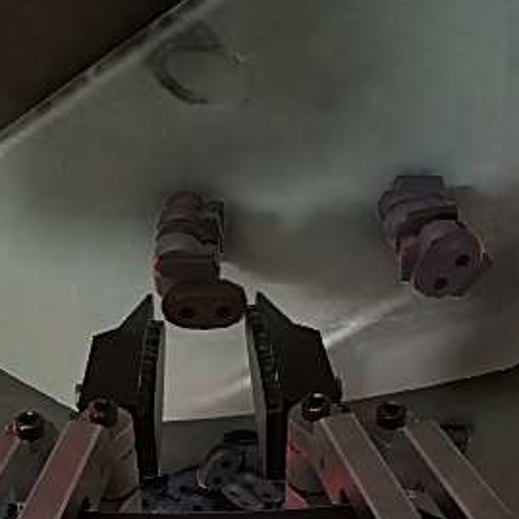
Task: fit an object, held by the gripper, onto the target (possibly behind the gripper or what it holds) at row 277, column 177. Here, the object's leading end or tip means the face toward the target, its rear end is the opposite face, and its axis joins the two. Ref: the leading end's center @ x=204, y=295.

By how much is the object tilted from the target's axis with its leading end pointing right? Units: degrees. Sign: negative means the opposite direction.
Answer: -0.9
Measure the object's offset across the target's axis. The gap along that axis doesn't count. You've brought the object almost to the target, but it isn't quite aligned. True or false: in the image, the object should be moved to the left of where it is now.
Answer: True
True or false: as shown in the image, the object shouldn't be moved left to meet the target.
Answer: False
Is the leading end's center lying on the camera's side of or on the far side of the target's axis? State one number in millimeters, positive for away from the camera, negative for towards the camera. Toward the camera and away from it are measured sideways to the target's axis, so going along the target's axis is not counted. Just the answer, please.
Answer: 2.2
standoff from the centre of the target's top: 4.7 mm
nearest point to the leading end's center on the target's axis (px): x=177, y=288
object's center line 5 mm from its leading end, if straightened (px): x=204, y=307
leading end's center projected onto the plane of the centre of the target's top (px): x=203, y=283
